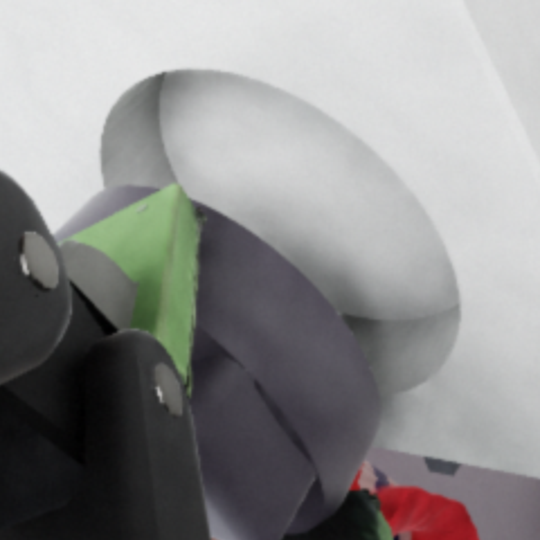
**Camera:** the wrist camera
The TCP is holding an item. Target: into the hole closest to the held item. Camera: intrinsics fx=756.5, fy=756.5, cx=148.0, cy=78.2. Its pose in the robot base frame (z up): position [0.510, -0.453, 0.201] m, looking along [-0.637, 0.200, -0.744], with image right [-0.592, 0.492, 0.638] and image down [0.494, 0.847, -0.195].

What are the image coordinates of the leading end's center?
(214, 324)
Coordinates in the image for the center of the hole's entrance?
(254, 243)
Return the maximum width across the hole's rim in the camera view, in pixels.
420 px
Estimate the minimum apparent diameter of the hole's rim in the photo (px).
247 px
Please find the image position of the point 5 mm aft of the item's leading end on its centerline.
(198, 345)
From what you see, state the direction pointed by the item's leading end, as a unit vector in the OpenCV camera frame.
[0.60, -0.53, 0.60]
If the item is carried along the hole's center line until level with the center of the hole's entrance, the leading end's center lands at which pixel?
(223, 312)
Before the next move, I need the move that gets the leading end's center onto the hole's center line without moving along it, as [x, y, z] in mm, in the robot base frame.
[0.0, -14.6, 16.7]
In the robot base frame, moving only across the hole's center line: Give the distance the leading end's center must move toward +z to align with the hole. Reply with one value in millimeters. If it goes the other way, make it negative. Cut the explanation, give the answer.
16.7
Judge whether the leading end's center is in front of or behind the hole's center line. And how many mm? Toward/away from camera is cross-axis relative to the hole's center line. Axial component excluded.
behind, 22.0 mm
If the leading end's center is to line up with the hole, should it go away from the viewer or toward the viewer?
toward
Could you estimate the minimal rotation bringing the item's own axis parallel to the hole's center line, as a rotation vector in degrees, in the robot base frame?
[0, -3, -2]
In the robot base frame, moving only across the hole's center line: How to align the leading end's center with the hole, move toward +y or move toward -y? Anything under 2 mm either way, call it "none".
-y
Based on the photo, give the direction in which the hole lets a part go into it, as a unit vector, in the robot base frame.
[-1.00, 0.00, 0.00]
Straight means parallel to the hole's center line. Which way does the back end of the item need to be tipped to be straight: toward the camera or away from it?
The back end needs to be tipped toward the camera.
